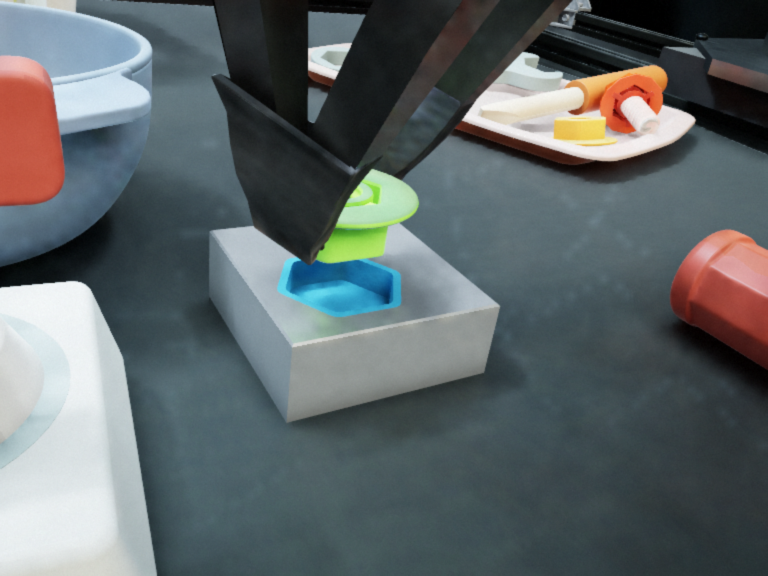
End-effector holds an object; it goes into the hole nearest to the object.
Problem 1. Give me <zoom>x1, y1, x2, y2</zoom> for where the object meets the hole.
<zoom>170, 140, 420, 390</zoom>
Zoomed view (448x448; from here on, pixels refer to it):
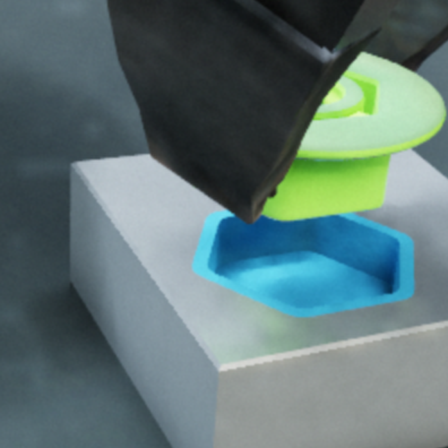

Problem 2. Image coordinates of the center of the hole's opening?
(307, 253)

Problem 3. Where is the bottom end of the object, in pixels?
(290, 175)

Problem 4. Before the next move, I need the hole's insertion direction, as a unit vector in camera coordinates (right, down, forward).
[-0.13, 0.87, 0.48]

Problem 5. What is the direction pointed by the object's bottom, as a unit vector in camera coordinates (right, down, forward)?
[-0.12, 0.87, 0.47]

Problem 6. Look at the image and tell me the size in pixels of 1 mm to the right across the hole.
7.6

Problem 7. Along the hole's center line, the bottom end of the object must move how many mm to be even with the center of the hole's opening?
11.4 mm

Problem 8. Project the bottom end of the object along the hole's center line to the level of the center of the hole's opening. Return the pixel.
(282, 253)

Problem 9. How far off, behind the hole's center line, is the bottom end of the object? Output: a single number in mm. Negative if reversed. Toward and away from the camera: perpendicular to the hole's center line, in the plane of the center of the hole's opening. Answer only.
-0.6

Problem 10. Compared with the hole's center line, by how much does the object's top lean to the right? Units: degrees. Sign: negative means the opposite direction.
-0.3

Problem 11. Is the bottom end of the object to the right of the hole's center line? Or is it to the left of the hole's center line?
Left
